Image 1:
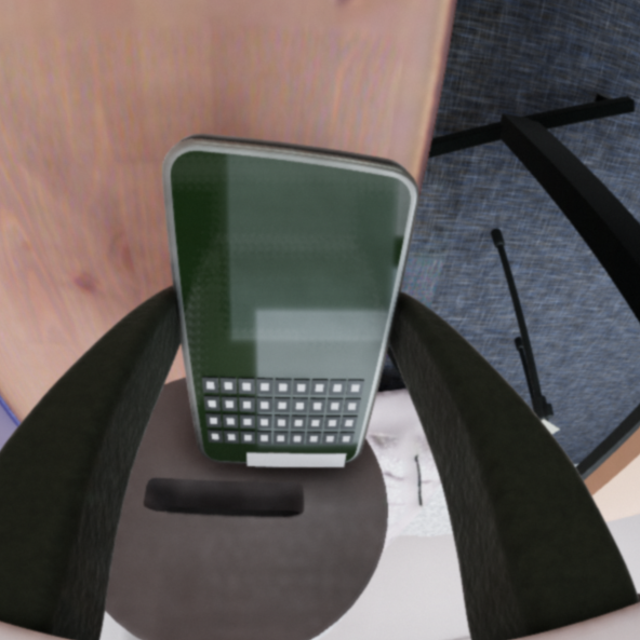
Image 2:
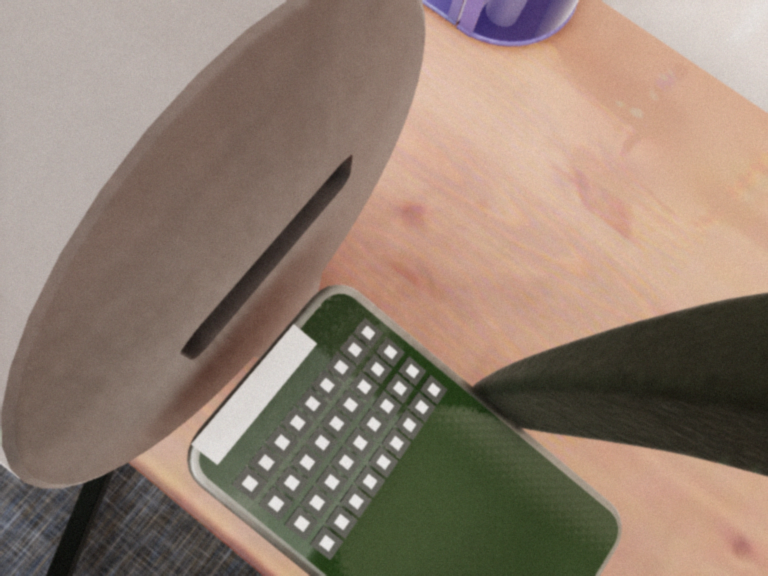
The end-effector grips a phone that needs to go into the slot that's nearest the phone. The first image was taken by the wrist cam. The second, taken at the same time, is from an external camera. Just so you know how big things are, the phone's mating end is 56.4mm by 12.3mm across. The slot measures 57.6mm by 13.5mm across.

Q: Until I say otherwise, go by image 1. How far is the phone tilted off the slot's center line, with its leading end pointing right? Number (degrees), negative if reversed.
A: -4
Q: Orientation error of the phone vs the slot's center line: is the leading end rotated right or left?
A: Left
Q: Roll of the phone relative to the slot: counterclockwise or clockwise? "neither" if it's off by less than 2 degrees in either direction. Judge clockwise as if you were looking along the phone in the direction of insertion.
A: neither
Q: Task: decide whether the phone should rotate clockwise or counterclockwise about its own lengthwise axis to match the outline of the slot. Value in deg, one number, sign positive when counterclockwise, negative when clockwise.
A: -1
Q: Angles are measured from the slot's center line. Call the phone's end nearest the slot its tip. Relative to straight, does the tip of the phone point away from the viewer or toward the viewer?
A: toward
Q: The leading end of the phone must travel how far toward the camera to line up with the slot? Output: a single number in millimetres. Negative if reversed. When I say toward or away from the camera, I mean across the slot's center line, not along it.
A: +8.2
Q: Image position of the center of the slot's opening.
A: (222, 497)
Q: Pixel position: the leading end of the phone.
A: (281, 456)
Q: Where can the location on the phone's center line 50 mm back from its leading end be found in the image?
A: (282, 339)
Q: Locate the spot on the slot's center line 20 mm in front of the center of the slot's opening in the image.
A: (214, 474)
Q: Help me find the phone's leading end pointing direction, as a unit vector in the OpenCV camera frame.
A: [-0.02, 0.85, 0.53]
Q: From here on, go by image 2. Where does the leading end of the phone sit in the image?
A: (255, 361)
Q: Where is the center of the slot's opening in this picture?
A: (275, 253)
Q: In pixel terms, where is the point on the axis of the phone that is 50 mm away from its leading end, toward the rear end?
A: (414, 485)
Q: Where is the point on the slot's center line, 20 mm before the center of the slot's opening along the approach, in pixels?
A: (348, 305)
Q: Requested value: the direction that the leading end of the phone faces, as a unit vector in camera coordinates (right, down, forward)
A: [-0.75, -0.64, -0.15]
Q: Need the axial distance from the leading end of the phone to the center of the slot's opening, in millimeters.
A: 9.3 mm
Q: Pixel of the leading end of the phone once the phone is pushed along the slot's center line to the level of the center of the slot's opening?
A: (224, 338)
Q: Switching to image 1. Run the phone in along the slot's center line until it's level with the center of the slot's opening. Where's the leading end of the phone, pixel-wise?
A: (281, 467)
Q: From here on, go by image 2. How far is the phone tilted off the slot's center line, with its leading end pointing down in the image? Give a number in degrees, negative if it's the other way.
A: -3
